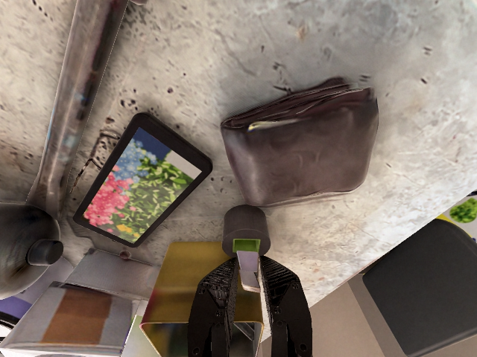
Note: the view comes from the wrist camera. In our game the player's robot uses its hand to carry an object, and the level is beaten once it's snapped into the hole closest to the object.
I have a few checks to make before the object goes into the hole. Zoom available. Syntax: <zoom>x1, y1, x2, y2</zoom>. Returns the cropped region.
<zoom>200, 210, 300, 310</zoom>
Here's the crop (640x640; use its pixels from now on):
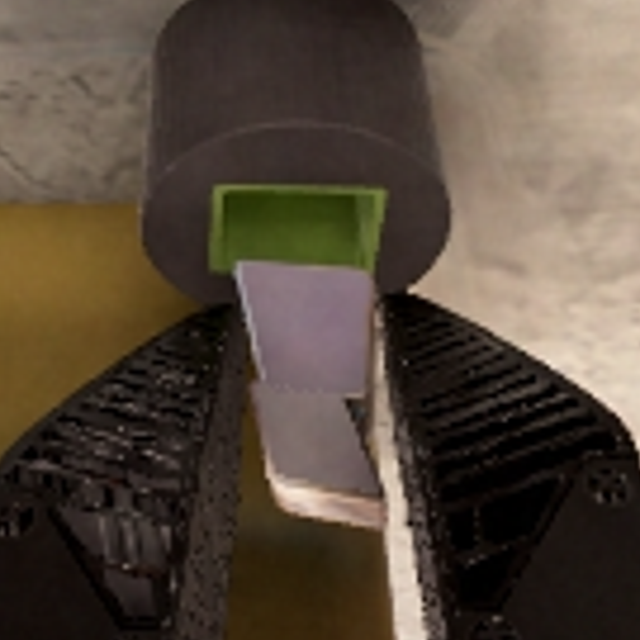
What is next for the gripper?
Tilt the object's rear end 8 deg right and 9 deg closer to the camera, pivoting on its leading end. Turn it 8 deg clockwise, as seen from its rear end. Shift the object 2 mm left and 4 mm closer to the camera. Then slide it straight in.
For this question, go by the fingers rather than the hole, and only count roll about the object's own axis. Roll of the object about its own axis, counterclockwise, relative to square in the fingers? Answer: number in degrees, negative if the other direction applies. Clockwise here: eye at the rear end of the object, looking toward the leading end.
0
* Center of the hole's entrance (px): (295, 231)
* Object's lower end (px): (308, 287)
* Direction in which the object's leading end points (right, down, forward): [0.13, -0.67, 0.73]
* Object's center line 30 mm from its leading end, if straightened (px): (319, 474)
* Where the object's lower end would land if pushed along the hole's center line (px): (305, 244)
